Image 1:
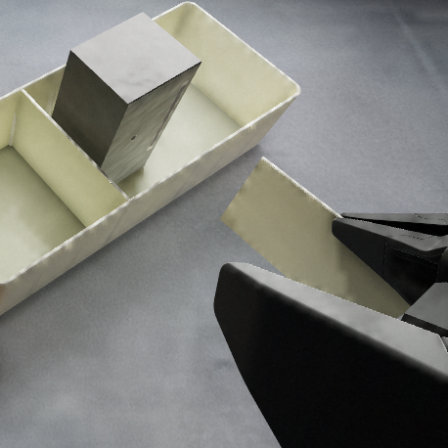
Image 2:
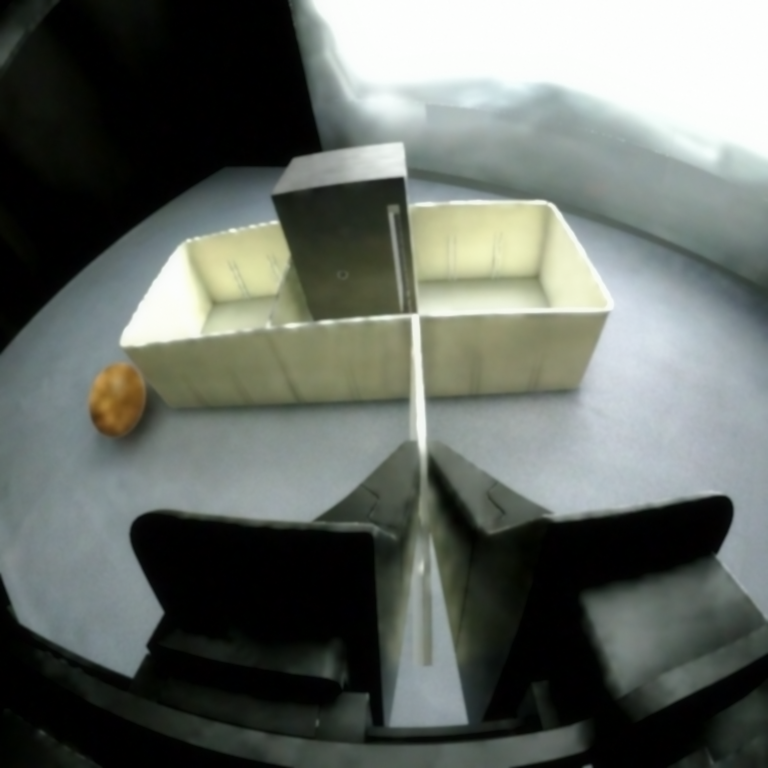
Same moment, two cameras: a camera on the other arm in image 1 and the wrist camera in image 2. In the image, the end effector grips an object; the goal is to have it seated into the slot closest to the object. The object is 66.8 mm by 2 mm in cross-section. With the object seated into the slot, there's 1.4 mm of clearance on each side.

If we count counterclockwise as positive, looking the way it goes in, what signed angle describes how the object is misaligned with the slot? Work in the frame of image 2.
-5°

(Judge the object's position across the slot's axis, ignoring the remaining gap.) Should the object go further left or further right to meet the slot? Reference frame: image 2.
left

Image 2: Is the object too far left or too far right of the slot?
right

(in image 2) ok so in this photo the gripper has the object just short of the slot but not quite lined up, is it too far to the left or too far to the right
too far to the right

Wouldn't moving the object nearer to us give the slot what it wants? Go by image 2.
Yes

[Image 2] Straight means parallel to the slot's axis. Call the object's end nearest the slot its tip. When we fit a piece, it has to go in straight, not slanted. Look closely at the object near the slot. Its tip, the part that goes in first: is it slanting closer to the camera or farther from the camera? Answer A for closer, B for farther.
B

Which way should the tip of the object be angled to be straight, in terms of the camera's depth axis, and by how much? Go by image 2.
Toward the camera, 5°

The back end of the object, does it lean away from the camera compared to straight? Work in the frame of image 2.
No
